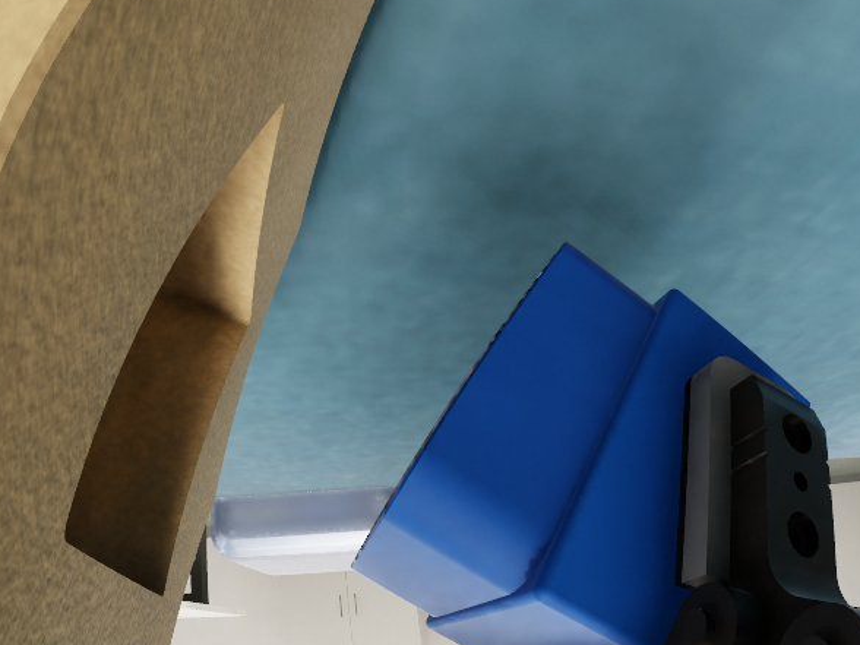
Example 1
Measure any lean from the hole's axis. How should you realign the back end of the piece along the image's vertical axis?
Tilt it up
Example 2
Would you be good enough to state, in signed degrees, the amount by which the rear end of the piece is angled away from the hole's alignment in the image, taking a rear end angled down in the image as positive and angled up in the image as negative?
+15.5°
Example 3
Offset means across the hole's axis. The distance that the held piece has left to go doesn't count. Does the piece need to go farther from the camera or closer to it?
Closer to the camera, by 6.6 mm.
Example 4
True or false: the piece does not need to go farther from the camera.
True
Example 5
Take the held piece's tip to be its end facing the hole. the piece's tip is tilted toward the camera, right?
no
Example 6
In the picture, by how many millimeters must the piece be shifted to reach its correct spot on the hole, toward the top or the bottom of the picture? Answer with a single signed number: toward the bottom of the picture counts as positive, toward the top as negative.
+8.5 mm
